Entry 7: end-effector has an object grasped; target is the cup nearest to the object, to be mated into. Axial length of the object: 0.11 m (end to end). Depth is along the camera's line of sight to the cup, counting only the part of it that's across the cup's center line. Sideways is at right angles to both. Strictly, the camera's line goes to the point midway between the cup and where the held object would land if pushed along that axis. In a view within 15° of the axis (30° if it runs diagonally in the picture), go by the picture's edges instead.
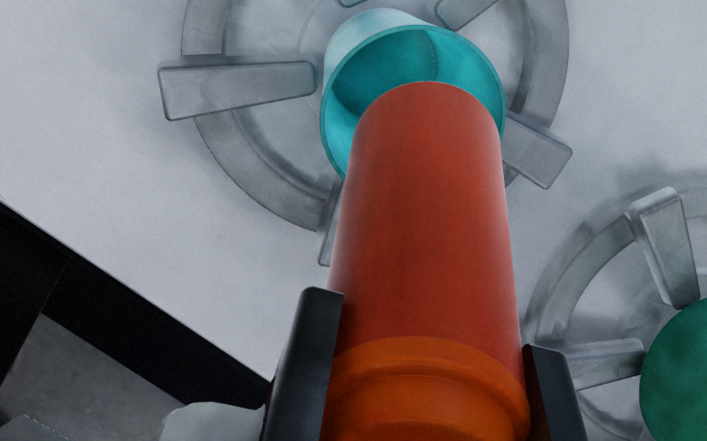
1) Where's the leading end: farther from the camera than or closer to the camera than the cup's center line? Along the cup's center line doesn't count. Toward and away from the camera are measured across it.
Farther

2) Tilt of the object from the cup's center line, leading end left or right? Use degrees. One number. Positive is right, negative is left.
+13

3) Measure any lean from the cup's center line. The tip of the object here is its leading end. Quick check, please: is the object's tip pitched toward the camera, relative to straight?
Yes

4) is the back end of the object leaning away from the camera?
yes

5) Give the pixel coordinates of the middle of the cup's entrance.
[414, 119]

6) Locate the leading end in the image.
[425, 146]

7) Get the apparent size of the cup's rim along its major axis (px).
179

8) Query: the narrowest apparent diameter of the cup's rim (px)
170

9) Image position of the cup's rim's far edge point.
[456, 190]

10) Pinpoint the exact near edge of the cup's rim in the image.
[368, 42]

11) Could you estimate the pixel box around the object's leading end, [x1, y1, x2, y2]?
[352, 79, 498, 207]

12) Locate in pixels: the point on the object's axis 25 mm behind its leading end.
[428, 202]

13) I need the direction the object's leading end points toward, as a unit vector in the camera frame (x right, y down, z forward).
[-0.01, -0.51, 0.86]

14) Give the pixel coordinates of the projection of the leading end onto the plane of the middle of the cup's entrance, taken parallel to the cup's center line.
[414, 127]

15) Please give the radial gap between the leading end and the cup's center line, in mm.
2.1
